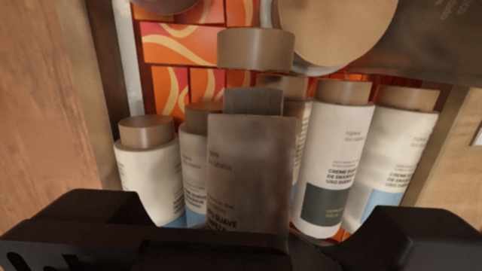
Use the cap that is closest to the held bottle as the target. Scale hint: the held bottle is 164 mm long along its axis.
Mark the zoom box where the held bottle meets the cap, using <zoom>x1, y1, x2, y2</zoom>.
<zoom>170, 40, 390, 260</zoom>
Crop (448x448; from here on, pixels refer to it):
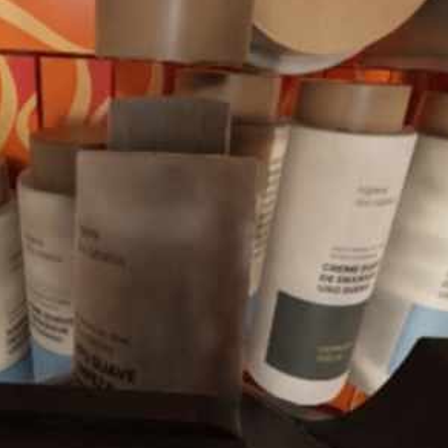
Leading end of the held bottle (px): (169, 104)
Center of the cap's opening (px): (170, 62)
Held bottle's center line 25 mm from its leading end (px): (165, 182)
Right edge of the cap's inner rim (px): (239, 65)
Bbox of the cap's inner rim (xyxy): [103, 58, 239, 65]
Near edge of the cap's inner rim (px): (170, 61)
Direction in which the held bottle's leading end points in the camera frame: [0.04, -0.99, -0.12]
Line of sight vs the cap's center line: 90°
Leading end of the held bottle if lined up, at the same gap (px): (167, 105)
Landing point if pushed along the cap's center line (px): (172, 62)
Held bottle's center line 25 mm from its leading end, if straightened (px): (164, 179)

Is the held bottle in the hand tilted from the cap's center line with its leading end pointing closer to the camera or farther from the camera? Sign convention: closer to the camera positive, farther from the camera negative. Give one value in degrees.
-12

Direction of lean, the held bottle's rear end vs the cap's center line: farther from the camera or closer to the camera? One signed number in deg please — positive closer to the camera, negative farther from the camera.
12

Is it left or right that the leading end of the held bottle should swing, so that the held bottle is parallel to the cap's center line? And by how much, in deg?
1° right

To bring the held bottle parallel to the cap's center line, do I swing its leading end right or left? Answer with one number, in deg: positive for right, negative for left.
1
